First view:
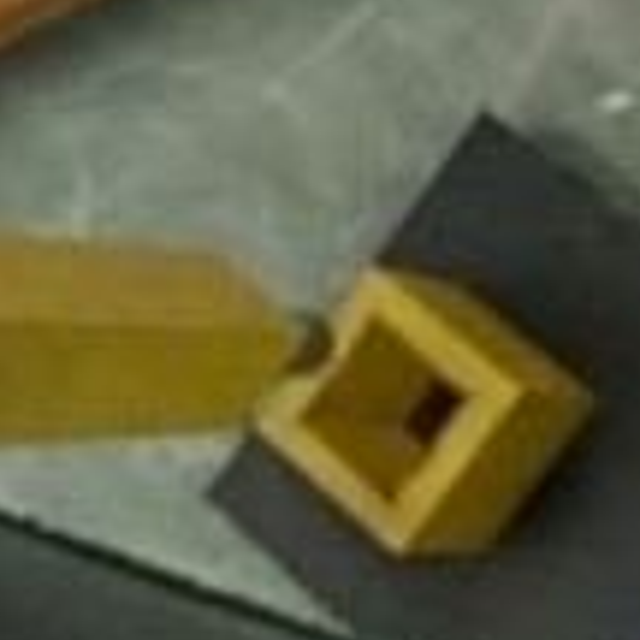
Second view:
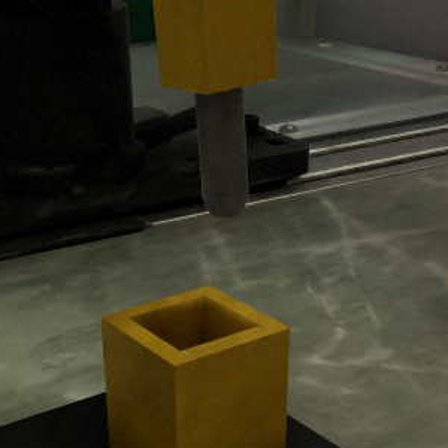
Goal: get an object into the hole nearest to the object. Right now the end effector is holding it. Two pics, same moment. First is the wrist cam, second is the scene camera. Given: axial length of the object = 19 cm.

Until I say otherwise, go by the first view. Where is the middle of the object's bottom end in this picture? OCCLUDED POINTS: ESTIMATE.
(315, 343)
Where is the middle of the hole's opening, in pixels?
(384, 408)
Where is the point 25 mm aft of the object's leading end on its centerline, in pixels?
(214, 342)
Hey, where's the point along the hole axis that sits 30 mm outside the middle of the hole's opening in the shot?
(278, 397)
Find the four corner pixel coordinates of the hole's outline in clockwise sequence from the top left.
(376, 314), (473, 396), (393, 503), (299, 420)
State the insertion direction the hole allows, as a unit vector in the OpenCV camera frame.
[0.49, 0.21, 0.85]
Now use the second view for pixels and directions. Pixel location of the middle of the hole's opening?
(193, 321)
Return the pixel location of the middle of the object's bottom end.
(226, 213)
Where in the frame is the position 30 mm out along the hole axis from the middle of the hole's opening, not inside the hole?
(190, 163)
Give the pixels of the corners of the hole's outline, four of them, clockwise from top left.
(132, 318), (204, 296), (256, 325), (181, 349)
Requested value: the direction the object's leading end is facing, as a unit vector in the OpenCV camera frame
[0.10, 0.87, 0.49]
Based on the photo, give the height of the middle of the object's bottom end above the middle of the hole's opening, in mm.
21.7 mm
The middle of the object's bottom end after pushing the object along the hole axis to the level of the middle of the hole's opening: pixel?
(226, 326)
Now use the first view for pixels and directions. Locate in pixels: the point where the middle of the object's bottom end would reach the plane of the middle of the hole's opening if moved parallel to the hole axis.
(389, 355)
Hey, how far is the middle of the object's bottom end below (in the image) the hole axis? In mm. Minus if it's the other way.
-6.6
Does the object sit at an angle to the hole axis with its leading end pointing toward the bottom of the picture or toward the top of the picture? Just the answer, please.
Up
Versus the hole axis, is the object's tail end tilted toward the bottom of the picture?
Yes
